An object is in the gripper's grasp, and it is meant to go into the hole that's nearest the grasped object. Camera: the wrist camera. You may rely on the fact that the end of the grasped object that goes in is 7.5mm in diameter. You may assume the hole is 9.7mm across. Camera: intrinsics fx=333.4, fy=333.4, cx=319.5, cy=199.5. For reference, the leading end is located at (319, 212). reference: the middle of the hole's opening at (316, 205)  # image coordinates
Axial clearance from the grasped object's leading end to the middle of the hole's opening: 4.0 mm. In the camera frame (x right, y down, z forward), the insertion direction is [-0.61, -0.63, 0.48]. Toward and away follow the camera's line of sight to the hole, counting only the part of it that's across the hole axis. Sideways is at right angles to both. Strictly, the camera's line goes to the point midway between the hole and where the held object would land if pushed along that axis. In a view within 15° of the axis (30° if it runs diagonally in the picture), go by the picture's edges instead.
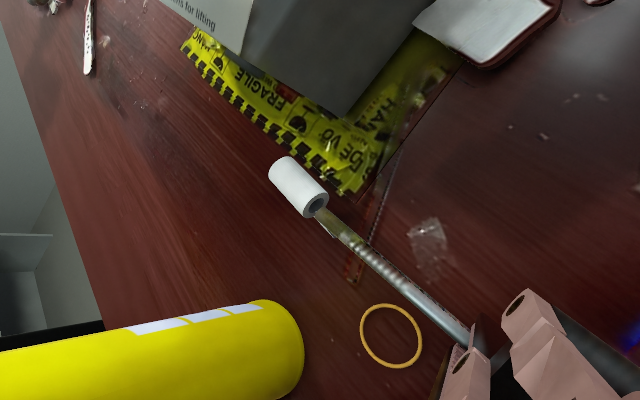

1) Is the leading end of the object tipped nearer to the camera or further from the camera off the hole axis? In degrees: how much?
5 deg nearer
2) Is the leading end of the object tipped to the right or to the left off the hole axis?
Left
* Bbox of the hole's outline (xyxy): [308, 198, 323, 213]
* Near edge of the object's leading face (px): (317, 210)
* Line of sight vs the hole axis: 62 deg
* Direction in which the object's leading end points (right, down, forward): [-0.71, -0.59, 0.39]
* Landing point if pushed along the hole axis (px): (314, 207)
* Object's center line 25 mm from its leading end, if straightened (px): (353, 248)
